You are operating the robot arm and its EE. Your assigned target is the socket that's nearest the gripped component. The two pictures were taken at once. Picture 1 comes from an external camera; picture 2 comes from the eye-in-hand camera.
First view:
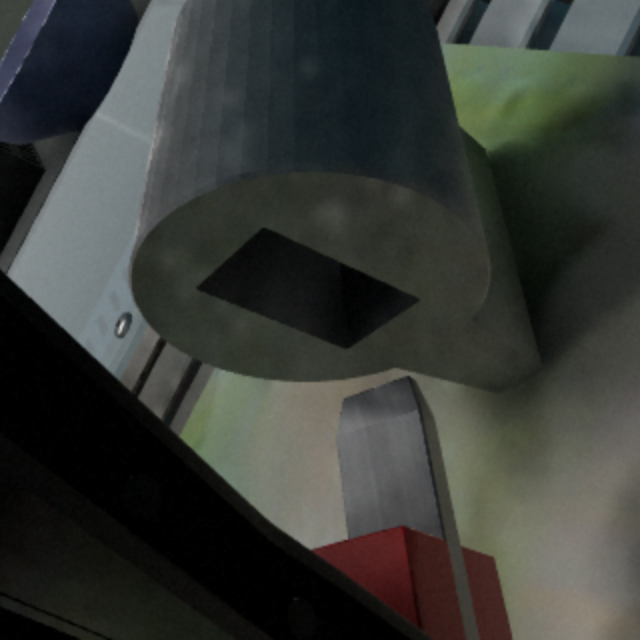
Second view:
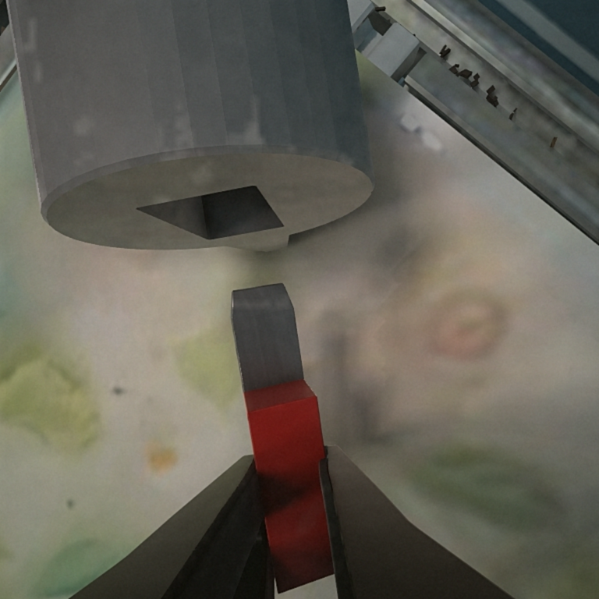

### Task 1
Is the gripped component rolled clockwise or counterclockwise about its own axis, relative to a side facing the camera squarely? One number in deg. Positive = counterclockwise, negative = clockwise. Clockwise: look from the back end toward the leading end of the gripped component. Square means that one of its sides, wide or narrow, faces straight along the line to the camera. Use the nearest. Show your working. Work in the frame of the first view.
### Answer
Across its leading end, its midline runs from [343, 400] to [414, 375]
Square to the camera, that would run from [337, 394] to [419, 382]
So it's rolled about 27° counterclockwise
=> 27
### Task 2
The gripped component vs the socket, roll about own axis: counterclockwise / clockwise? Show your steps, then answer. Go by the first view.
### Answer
Across its leading end, its midline runs from [343, 400] to [414, 375]
Matched to the socket, that would run from [351, 403] to [406, 372]
So it's rolled about 18° clockwise
=> clockwise
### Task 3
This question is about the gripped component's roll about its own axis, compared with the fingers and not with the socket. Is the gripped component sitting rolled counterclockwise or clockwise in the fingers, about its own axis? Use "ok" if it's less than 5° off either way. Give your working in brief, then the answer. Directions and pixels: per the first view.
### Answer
Across its leading end, its midline runs from [343, 400] to [414, 375]
Square in the fingers, that would run from [349, 402] to [408, 373]
So it's rolled about 13° clockwise
=> clockwise
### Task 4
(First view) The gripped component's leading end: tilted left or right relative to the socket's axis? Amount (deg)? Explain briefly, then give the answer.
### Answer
Leading end at [378, 388]
20 mm back along its center line: [406, 562]
If it were straight, that would be at [393, 559]
The difference has a component of 13.3 px right
At about 9.23 px/mm, that's 13.3 / 9.23 = 1.4 mm
Its back end leans asin(1.4 / 20) = 4° that way, so its leading end points left
=> left, 4°
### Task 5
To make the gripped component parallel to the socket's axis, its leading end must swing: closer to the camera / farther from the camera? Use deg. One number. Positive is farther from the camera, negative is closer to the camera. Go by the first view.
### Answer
6
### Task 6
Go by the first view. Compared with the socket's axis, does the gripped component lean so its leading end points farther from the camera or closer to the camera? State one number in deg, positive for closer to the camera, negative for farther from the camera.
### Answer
6
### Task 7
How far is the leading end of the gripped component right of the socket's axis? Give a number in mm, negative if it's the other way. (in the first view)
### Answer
8.2
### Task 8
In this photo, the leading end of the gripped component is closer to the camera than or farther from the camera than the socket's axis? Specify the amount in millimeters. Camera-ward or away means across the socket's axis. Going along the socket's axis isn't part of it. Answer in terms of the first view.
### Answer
farther, 5.5 mm
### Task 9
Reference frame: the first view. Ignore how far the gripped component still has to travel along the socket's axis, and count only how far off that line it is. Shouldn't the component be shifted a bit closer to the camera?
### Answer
Yes
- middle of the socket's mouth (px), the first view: [309, 294]
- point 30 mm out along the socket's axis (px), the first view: [314, 534]
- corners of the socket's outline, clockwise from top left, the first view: [194, 288], [263, 226], [421, 299], [346, 349]
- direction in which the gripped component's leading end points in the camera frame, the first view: [-0.08, -0.77, 0.64]
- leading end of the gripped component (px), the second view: [257, 286]
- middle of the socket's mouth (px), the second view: [226, 219]
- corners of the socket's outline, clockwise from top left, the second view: [133, 208], [255, 184], [284, 226], [208, 240]
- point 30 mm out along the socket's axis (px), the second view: [255, 403]
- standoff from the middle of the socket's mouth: 11.0 mm
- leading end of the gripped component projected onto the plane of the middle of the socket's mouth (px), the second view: [248, 229]
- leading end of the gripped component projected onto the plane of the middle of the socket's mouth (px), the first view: [371, 314]
